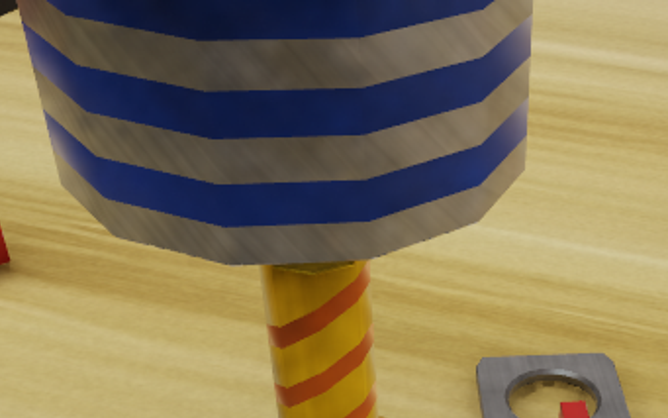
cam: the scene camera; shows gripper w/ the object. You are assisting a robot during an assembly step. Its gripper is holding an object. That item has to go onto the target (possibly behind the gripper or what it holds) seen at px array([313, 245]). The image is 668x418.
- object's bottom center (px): [299, 152]
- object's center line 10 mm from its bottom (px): [290, 57]
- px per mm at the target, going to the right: 9.1
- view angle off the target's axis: 60°
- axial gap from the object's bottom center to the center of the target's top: 10.9 mm
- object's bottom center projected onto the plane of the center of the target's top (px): [308, 245]
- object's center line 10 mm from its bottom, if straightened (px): [290, 58]
